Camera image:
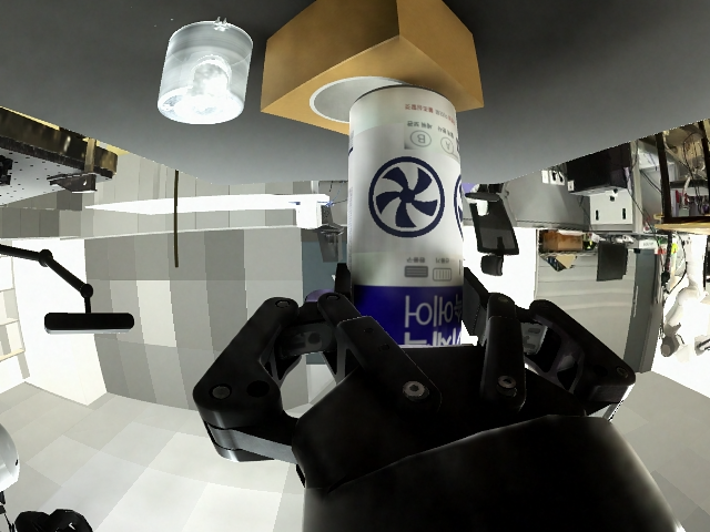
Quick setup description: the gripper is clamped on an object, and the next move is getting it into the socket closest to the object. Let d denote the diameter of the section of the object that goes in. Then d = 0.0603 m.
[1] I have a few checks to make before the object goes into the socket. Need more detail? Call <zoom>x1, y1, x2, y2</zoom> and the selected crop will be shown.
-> <zoom>260, 0, 690, 430</zoom>
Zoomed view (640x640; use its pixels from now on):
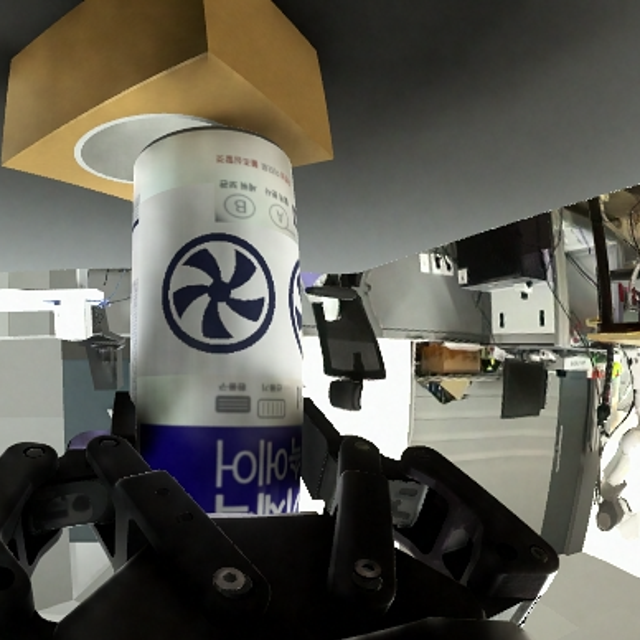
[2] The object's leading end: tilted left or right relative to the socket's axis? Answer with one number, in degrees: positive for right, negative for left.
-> 1
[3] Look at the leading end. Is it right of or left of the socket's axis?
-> Right
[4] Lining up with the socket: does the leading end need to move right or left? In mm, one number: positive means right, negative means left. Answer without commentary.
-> -19.8
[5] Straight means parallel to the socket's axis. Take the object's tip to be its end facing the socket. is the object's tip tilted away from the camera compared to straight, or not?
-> yes
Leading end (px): [212, 166]
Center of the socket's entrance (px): [161, 155]
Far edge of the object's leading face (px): [210, 197]
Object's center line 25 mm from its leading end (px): [214, 223]
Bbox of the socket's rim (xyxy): [80, 117, 241, 183]
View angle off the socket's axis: 65°
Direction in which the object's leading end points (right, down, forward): [0.02, -1.00, 0.02]
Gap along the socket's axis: 5.9 mm
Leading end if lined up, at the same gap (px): [161, 168]
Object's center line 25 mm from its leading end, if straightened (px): [215, 226]
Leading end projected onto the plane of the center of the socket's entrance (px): [211, 152]
